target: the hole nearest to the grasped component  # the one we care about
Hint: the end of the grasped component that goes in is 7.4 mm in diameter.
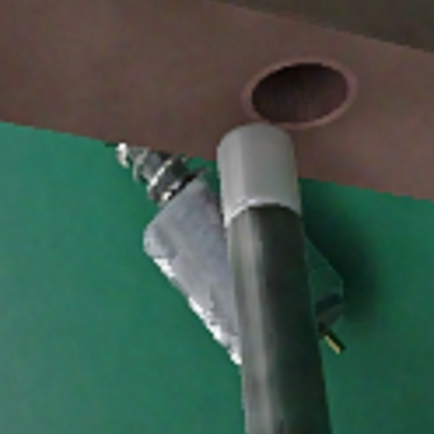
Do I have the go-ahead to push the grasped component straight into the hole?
No. Swing the grasped component's rear end 4° away from the camera, pivoting on its leading end. Move the grasped component 5.2 mm right and 3.2 mm towards the camera. Then push it straight in.
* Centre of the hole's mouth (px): (300,94)
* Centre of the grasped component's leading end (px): (254,143)
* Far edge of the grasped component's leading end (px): (258,166)
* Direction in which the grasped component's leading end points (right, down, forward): [-0.18, -0.72, 0.68]
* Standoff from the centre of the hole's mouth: 2.6 mm
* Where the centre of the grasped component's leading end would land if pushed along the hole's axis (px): (251,121)
